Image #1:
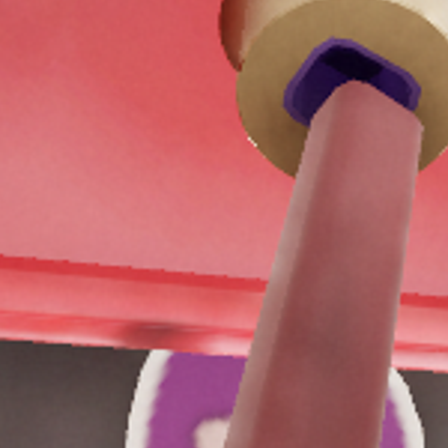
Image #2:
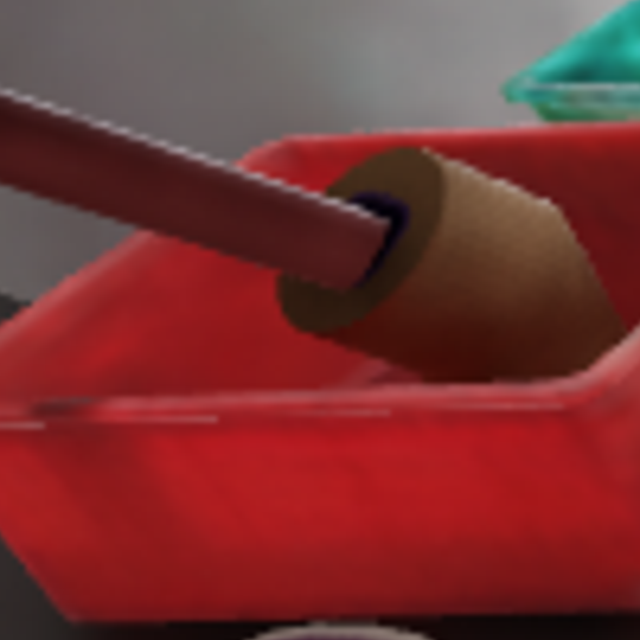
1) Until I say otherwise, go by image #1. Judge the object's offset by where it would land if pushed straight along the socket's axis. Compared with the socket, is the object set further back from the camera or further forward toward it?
Further back
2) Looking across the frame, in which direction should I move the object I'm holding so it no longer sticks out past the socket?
To the left.
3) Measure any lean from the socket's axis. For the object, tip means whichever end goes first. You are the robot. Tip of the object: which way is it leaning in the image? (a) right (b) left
a
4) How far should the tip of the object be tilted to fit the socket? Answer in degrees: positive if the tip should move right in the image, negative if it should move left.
-7°
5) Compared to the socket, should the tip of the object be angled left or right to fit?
Left.
